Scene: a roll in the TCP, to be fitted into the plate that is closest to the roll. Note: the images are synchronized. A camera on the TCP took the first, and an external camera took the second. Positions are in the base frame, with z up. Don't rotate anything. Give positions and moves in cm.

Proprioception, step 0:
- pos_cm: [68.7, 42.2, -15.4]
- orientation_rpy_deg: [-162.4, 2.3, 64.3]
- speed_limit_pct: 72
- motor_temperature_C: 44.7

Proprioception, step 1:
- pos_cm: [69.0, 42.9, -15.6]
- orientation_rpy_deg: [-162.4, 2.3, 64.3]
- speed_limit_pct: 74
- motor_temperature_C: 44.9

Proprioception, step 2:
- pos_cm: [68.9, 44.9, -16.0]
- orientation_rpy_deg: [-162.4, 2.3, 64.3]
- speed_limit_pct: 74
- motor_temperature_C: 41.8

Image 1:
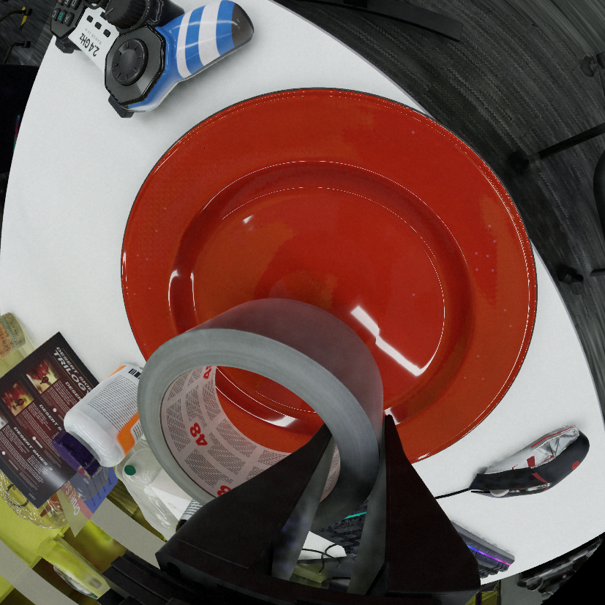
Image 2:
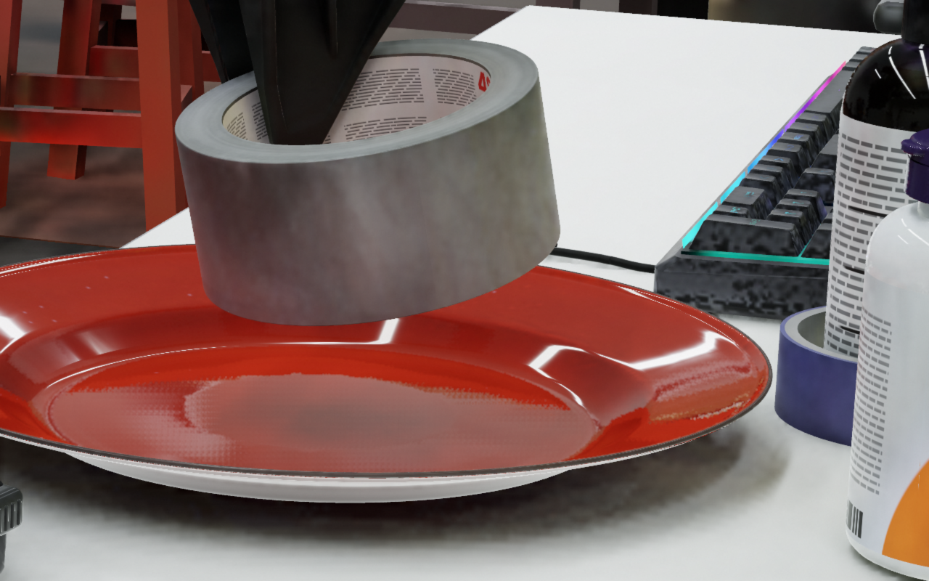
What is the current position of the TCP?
[68.9, 44.9, -16.0]
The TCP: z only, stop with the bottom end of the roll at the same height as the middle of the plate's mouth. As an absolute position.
[68.9, 44.9, -18.6]
